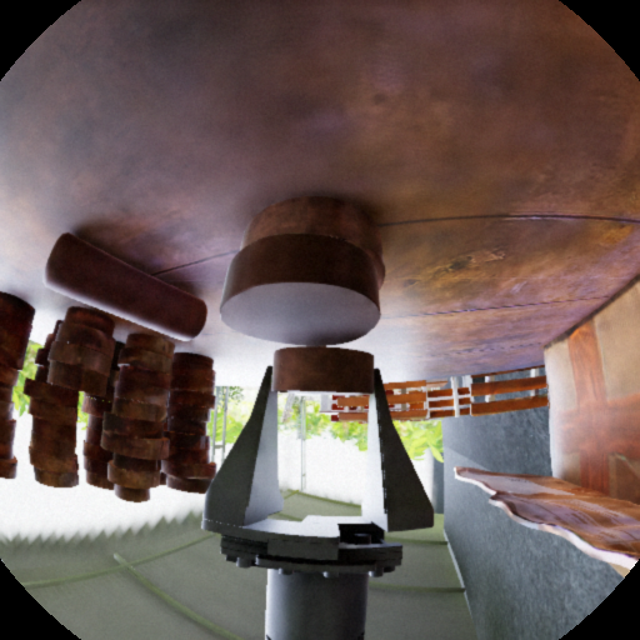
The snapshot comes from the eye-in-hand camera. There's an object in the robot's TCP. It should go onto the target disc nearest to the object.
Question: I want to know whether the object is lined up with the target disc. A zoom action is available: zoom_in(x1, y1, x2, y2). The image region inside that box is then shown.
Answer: zoom_in(80, 150, 420, 490)
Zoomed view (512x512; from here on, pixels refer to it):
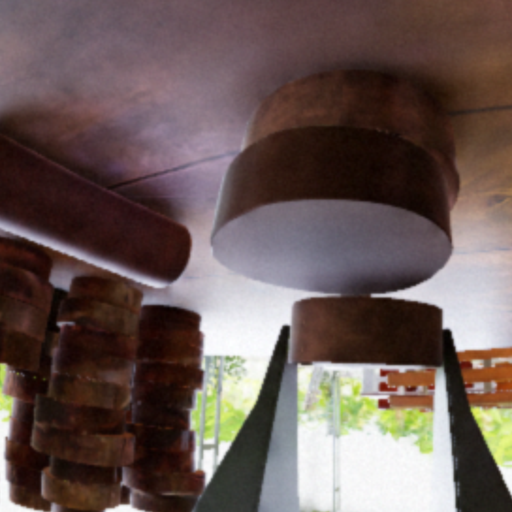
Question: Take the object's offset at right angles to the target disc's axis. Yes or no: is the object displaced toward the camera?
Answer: No
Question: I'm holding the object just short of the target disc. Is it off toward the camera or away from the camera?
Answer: It's off away from the camera.
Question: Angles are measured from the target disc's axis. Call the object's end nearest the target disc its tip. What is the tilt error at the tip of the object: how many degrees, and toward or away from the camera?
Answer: 5° toward the camera
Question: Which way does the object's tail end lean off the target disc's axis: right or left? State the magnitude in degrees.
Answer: left, 1°
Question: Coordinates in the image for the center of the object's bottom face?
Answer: (366, 311)
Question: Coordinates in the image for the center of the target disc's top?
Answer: (335, 261)
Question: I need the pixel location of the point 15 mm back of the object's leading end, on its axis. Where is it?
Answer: (364, 356)
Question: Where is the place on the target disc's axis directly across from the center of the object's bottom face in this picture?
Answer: (335, 280)
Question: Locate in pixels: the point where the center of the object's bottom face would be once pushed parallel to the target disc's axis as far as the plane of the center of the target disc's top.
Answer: (366, 296)
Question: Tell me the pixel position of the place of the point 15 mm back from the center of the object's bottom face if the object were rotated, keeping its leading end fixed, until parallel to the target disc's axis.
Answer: (365, 355)
